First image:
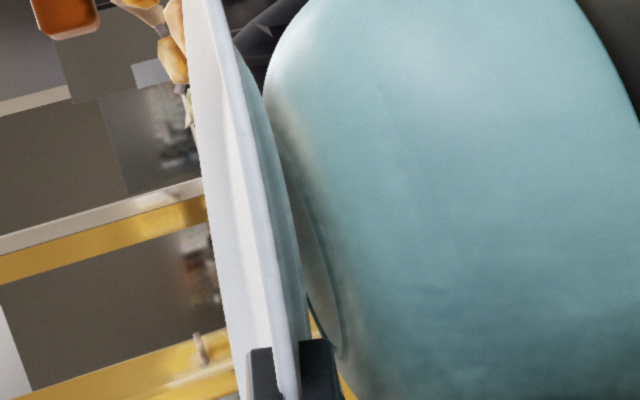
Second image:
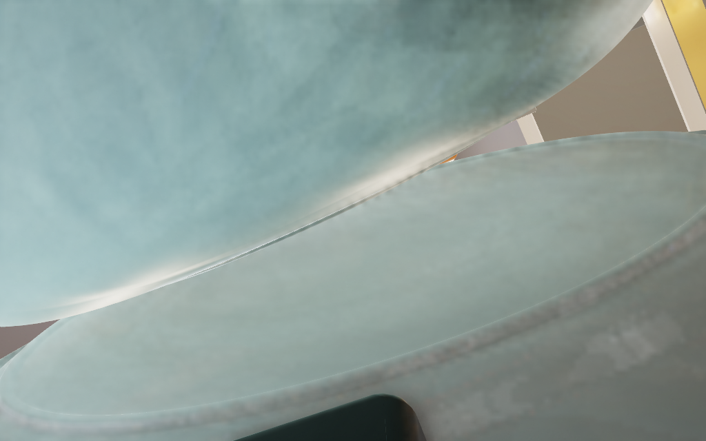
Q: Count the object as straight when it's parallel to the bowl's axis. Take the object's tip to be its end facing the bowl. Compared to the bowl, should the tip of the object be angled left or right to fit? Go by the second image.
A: Left.
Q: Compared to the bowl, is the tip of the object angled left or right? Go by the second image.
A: Right.
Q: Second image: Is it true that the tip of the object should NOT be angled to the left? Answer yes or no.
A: no
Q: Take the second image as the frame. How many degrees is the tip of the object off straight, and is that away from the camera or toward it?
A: 3.1°, toward the camera
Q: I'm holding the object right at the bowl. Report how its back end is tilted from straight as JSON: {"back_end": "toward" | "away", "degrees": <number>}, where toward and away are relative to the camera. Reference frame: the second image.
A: {"back_end": "away", "degrees": 3.1}
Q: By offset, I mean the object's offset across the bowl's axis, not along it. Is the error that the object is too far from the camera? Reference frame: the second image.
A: Yes
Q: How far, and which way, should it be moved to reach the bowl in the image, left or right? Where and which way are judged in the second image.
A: 2.2 mm left
